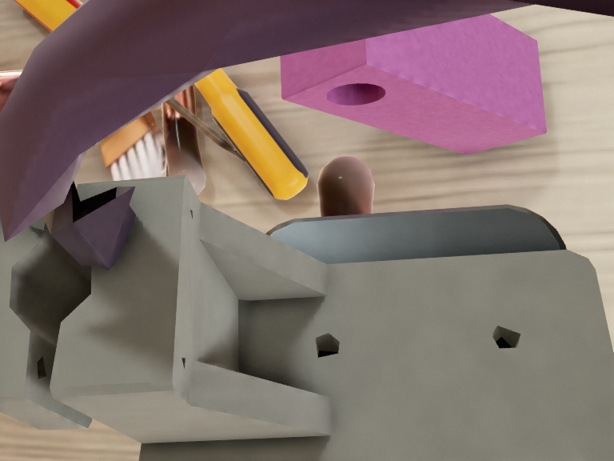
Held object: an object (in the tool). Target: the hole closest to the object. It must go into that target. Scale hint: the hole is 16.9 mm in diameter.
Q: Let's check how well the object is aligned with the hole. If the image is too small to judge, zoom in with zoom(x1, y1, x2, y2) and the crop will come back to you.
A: zoom(270, 60, 430, 220)
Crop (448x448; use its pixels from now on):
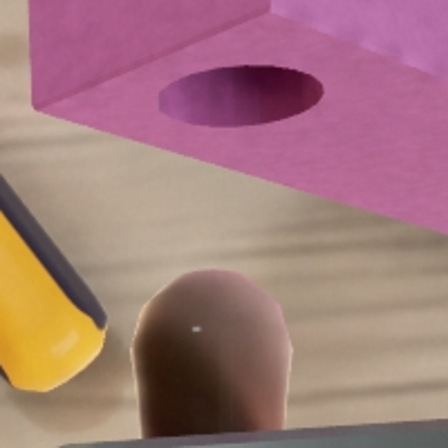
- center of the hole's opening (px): [239, 97]
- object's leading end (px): [207, 275]
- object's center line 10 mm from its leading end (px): [213, 369]
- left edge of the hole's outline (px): [155, 103]
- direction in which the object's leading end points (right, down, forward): [-0.04, -0.95, 0.30]
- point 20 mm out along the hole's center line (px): [250, 288]
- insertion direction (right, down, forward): [-0.04, -0.98, 0.18]
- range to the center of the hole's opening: 20.5 cm
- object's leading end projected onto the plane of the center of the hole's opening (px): [198, 100]
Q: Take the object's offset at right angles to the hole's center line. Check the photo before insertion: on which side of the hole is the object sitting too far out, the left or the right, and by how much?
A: The left, 4.2 mm
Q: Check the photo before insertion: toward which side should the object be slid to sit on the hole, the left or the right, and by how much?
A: The right, 4.2 mm
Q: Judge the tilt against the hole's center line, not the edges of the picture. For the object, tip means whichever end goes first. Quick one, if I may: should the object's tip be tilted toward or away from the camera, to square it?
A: Toward
